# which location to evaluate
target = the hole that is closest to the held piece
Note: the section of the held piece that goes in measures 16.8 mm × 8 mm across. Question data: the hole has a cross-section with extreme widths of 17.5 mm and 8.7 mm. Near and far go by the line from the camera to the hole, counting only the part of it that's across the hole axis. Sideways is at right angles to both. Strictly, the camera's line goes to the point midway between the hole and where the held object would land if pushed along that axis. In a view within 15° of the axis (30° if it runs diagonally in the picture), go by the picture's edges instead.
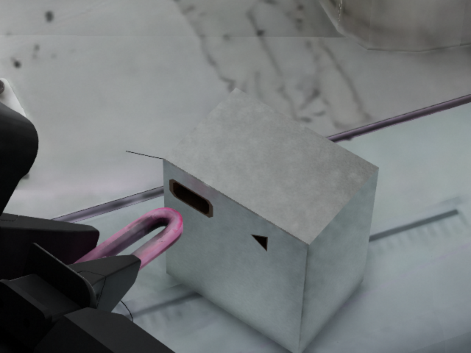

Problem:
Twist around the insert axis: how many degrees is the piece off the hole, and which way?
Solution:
5°, counterclockwise

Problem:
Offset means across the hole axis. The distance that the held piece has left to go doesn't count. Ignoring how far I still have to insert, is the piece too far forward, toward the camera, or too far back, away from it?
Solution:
It's too far back.

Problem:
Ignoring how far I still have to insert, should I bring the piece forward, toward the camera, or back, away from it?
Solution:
I should bring it forward.

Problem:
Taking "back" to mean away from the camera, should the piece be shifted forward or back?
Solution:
forward

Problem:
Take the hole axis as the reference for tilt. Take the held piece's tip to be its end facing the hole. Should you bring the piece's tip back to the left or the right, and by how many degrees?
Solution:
The left, 7°

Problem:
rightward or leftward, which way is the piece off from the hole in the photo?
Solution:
rightward
